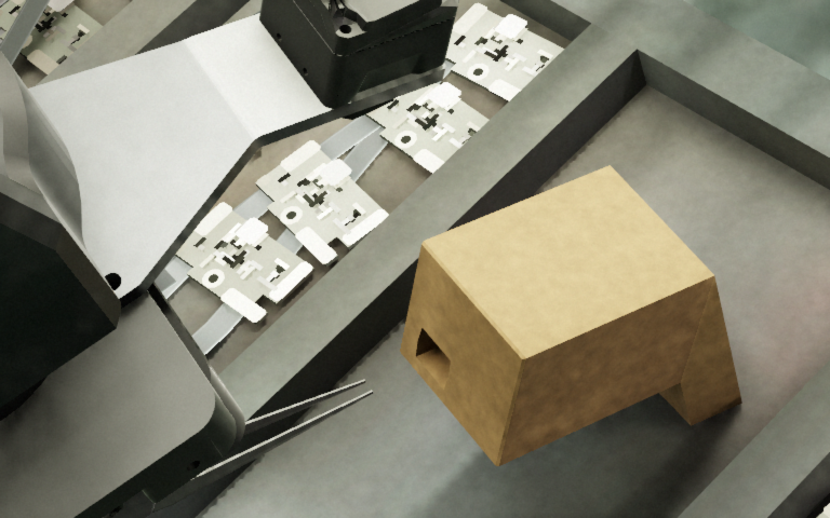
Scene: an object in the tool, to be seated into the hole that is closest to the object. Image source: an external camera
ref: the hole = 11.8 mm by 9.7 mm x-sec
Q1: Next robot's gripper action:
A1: Swing the object's back end 5° towards the camera, pivoting on its leading end. Roll it 9° counterclockwise, as seen from its back end. Then slide it straight in.

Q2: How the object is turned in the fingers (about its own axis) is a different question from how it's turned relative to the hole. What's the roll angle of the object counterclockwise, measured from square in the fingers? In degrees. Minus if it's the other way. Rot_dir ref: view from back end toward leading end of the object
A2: -5
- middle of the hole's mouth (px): (433, 358)
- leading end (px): (368, 386)
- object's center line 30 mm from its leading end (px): (247, 441)
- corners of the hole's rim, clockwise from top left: (420, 325), (451, 362), (445, 391), (414, 355)
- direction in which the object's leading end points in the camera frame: [0.84, -0.37, 0.40]
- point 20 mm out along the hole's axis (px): (357, 391)
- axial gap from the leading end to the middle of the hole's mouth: 17 mm
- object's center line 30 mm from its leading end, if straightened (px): (250, 437)
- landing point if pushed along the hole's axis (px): (433, 358)
